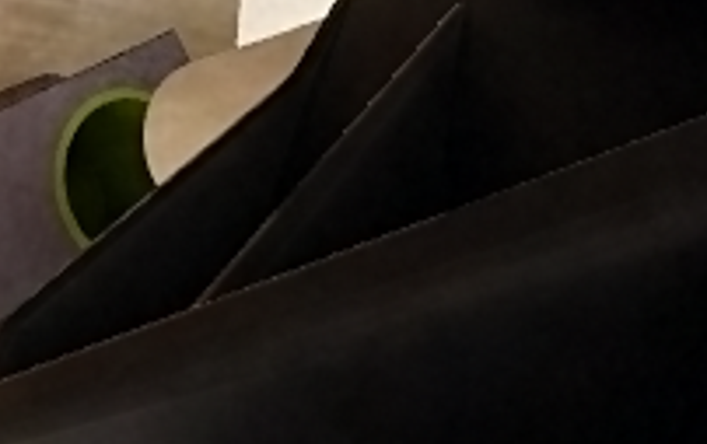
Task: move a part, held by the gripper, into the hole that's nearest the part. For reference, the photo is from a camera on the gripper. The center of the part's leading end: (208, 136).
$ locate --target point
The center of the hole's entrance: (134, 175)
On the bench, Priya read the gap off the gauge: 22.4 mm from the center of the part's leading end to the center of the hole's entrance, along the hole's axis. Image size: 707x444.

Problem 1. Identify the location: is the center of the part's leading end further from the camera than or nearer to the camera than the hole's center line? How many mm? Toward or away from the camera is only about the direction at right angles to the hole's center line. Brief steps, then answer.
Leading end at (208, 136), hole at (134, 175)
Gap along the axis ≈ 22.4 mm
Pushed straight in, it lands at (145, 162)
Its miss has a component of 14.8 px further from the camera
Scale that way ≈ 3.9 px/mm
Offset = 14.8 / 3.9 = 3.8 mm
Final answer: Further, 3.8 mm
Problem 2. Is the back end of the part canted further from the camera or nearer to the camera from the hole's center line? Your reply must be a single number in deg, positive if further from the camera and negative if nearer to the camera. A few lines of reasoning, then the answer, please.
Leading end at (208, 136)
10 mm back along its center line: (236, 131)
If it were straight, that would be at (240, 122)
The difference has a component of 6.5 px nearer to the camera
At about 3.87 px/mm, that's 6.5 / 3.87 = 1.7 mm
Its back end leans asin(1.7 / 10) = 10° that way, so its leading end points further from the camera
Final answer: -10
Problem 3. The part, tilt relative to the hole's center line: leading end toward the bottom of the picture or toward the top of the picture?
Up
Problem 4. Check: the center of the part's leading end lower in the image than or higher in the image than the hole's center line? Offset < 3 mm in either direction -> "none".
none
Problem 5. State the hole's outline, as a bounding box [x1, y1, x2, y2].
[64, 98, 196, 261]
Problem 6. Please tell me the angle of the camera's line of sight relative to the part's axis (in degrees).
31 deg
